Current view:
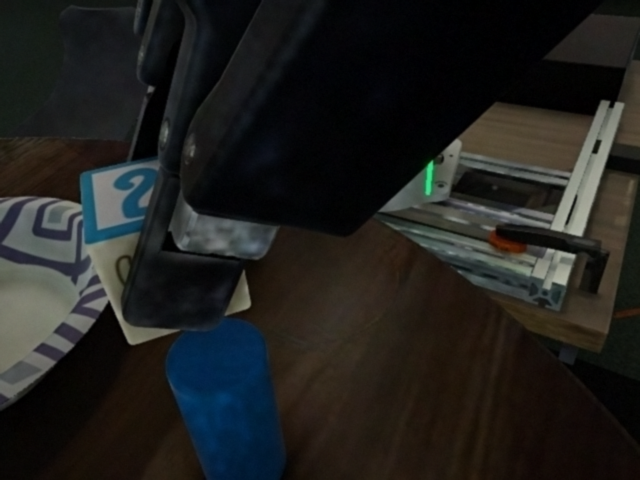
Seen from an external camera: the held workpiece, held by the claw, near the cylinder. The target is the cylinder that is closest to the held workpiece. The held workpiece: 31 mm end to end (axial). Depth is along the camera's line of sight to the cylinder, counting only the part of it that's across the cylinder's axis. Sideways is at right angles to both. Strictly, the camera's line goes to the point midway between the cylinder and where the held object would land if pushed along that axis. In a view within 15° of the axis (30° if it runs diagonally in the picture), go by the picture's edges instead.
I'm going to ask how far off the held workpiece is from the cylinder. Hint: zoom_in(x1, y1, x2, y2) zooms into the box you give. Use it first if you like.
zoom_in(20, 120, 380, 480)
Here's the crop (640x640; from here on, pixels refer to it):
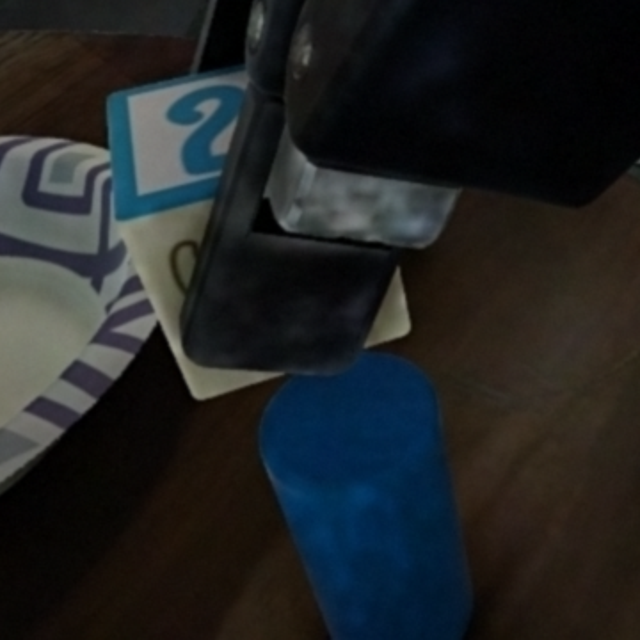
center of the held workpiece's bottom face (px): (287, 299)
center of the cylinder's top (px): (348, 414)
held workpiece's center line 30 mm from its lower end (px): (231, 126)
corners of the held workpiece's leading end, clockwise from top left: (174, 266), (361, 211), (414, 336), (195, 408)
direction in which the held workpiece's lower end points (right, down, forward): [0.07, 0.78, 0.63]
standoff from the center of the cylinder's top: 25.6 mm
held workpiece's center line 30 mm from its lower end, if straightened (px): (234, 125)
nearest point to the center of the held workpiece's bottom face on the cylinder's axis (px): (316, 299)
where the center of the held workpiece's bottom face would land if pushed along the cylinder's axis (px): (322, 413)

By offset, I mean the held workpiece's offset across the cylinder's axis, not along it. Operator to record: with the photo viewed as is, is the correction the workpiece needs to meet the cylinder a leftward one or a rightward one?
Rightward

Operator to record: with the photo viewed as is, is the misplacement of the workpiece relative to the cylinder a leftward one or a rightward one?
Leftward

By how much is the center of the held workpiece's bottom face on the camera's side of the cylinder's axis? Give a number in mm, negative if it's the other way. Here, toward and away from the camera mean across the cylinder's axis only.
-2.0

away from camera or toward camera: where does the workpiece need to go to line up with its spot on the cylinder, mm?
toward camera, 2.0 mm
